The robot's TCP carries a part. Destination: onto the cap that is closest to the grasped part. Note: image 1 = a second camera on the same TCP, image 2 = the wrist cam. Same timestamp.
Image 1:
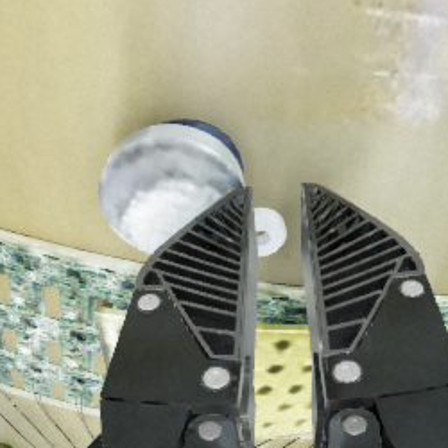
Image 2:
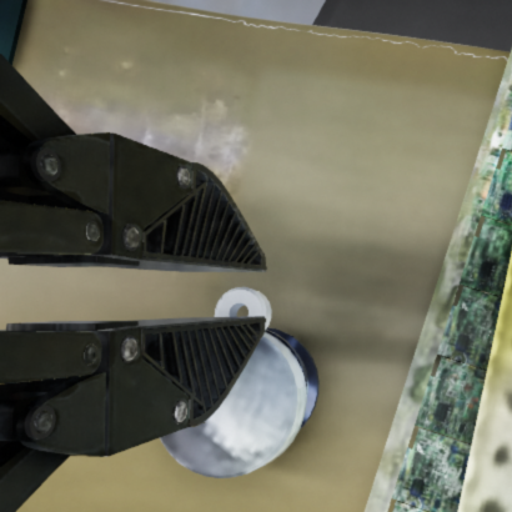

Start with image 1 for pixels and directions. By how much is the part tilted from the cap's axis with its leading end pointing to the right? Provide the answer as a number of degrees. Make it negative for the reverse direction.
-3
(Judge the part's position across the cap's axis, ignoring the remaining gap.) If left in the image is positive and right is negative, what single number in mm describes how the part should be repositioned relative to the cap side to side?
+27 mm
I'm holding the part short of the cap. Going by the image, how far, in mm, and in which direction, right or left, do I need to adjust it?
27 mm, left
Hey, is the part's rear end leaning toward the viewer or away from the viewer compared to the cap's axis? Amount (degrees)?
1 deg toward
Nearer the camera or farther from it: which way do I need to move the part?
Nearer the camera.
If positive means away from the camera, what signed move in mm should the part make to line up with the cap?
-5 mm
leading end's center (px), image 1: [258, 228]
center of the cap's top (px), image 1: [170, 204]
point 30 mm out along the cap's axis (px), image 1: [158, 269]
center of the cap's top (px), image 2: [222, 401]
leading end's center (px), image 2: [246, 314]
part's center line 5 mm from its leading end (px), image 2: [238, 312]
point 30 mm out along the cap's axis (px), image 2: [169, 411]
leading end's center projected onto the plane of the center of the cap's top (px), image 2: [252, 315]
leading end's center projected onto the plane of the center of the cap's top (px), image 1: [257, 219]
